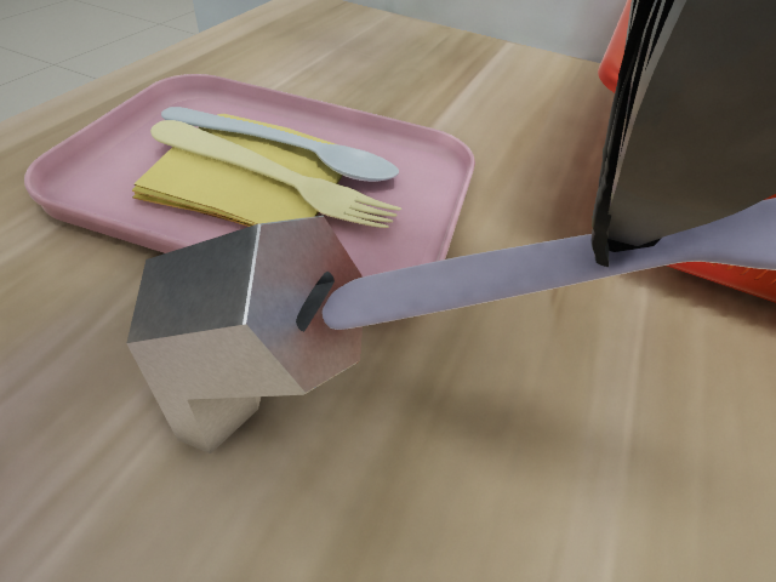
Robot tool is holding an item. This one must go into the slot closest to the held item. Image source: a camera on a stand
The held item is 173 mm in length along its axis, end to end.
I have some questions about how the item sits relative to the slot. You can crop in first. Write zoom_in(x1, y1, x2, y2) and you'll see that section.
zoom_in(240, 60, 630, 450)
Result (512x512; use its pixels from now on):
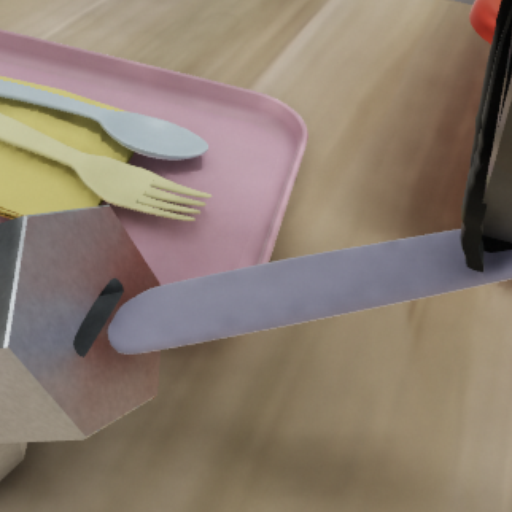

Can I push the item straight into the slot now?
Not yet. Shift the item 2 mm up in the image and 1 mm closer to the camera. Then guide it straight in.
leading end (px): (114, 321)
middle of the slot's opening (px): (98, 314)
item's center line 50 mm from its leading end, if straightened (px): (337, 284)
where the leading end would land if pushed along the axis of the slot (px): (104, 323)
